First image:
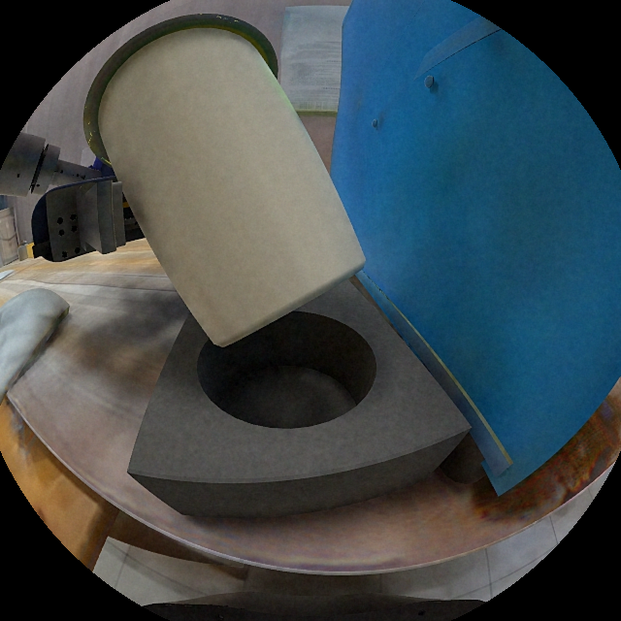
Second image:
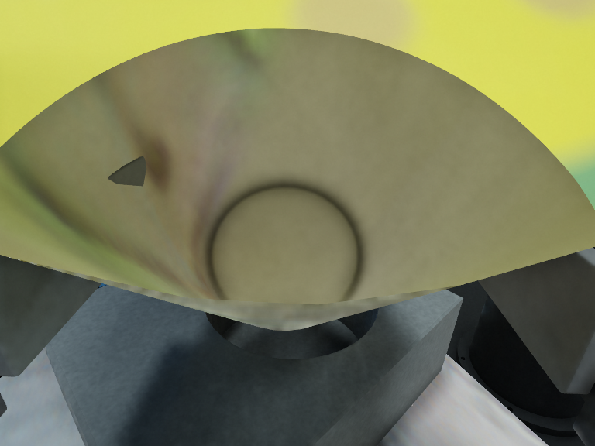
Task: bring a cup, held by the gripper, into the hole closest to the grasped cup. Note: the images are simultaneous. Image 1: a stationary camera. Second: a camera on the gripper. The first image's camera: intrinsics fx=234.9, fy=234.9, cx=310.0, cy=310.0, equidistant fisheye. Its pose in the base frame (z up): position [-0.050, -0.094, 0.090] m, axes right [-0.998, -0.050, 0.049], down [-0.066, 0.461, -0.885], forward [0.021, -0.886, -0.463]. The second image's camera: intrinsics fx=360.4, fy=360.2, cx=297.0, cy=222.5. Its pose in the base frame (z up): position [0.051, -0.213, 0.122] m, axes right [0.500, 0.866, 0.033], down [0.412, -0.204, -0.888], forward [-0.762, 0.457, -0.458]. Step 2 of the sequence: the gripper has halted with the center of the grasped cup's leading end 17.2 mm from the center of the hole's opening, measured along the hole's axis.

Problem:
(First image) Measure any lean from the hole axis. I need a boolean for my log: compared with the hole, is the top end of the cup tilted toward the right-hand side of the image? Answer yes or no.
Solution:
no
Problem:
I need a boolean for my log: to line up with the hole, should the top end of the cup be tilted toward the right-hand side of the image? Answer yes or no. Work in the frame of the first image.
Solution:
yes
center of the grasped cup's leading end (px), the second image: (285, 250)
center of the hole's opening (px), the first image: (286, 352)
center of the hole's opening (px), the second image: (291, 290)
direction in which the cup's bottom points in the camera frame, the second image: [-0.04, 0.42, 0.91]
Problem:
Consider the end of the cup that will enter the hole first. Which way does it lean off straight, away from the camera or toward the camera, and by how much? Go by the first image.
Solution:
Toward the camera, 24.8°
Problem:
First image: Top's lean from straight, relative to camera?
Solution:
24.8° away from the camera.
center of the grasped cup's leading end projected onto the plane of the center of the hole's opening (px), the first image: (291, 349)
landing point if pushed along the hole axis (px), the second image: (284, 290)
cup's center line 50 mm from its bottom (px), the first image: (225, 183)
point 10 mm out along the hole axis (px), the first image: (286, 328)
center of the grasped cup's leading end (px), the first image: (292, 306)
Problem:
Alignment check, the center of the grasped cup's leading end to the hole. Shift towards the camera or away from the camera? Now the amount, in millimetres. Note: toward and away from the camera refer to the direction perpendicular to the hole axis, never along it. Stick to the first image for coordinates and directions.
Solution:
towards, 2 mm
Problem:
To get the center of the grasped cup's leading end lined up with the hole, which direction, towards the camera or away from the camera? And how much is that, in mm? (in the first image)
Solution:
towards, 2 mm
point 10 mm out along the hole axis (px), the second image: (292, 268)
